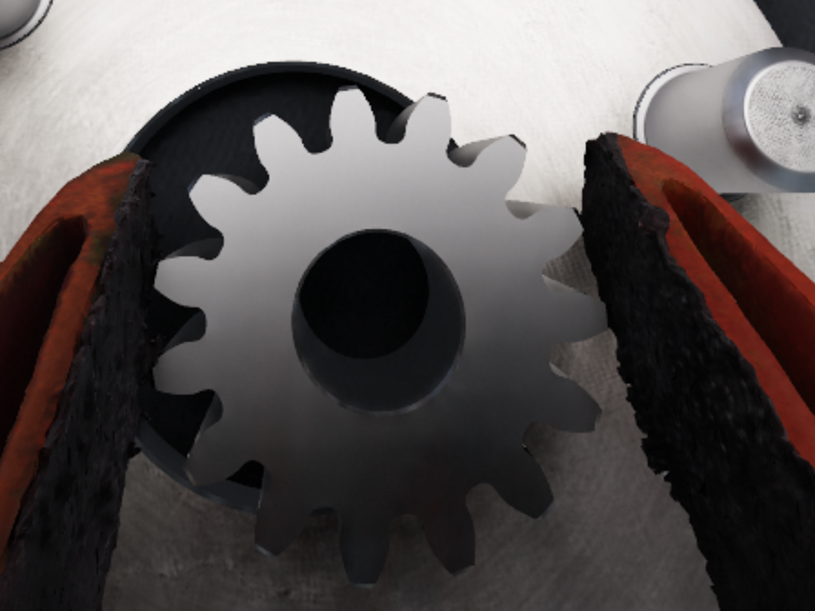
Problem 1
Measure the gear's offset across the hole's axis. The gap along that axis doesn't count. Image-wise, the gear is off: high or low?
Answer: Low
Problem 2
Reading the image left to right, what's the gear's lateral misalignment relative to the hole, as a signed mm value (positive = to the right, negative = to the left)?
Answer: +8.6 mm
